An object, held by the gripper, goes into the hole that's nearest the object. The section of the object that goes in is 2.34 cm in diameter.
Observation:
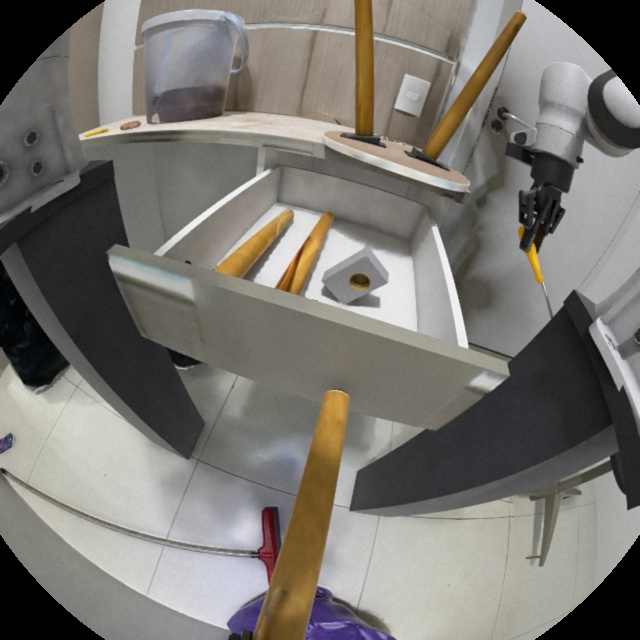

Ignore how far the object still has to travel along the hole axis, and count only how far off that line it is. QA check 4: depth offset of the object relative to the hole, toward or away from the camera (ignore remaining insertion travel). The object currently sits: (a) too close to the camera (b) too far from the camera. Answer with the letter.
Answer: b

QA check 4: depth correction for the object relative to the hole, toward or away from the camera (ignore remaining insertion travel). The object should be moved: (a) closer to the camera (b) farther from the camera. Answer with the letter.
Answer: a

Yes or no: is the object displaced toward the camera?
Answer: No

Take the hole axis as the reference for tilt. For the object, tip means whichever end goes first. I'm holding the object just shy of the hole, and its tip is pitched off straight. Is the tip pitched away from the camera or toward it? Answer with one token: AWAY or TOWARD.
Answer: AWAY

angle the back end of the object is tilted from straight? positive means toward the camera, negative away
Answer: +6°

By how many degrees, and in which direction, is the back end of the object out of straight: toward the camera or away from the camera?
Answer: 6°, toward the camera
